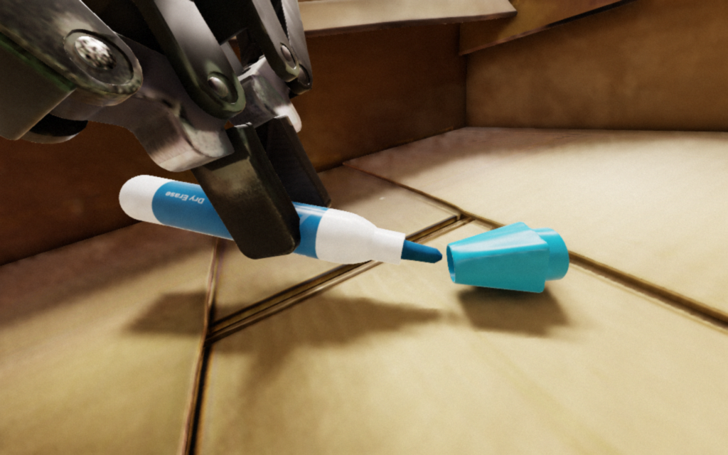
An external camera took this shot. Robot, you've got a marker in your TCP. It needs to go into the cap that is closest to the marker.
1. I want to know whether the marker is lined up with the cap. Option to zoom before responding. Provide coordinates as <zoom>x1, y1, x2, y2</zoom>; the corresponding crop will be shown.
<zoom>340, 190, 470, 320</zoom>
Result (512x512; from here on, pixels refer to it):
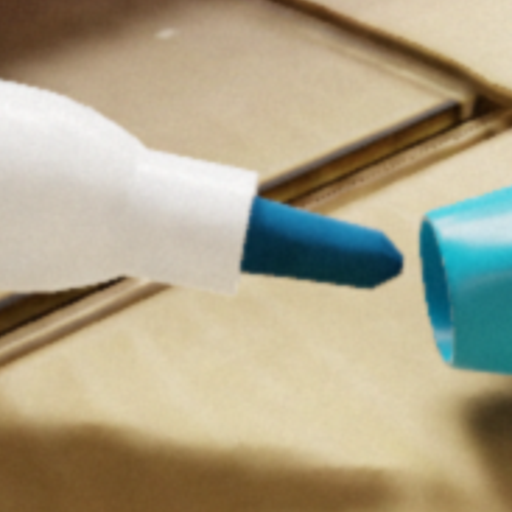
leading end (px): x=402, y=265
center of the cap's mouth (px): x=435, y=289
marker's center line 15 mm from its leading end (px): x=209, y=227
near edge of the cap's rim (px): x=448, y=289
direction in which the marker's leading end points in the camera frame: [0.96, 0.18, -0.21]
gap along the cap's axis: 2.5 mm
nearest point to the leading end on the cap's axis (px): x=402, y=293
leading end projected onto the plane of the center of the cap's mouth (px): x=435, y=261
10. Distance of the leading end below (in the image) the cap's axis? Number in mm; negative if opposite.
-2.1
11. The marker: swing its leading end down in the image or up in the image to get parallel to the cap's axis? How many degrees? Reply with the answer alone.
18 degrees up
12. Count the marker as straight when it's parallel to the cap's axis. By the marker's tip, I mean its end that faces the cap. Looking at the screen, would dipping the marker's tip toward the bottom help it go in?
No
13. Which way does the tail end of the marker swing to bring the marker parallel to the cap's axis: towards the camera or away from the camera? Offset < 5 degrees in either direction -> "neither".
neither
